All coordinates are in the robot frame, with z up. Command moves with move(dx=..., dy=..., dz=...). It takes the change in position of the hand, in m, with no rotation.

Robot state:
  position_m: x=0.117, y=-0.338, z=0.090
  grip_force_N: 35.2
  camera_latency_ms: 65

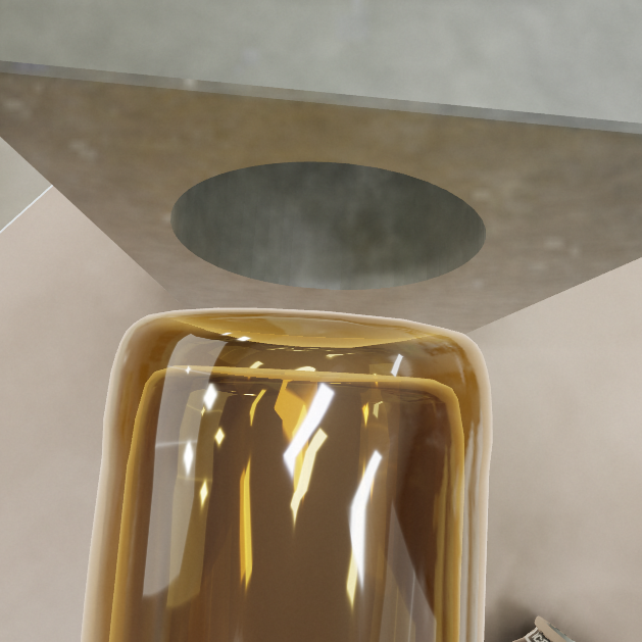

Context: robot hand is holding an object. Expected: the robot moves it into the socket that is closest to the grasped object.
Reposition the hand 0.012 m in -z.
move(dx=0.000, dy=0.000, dz=-0.012)
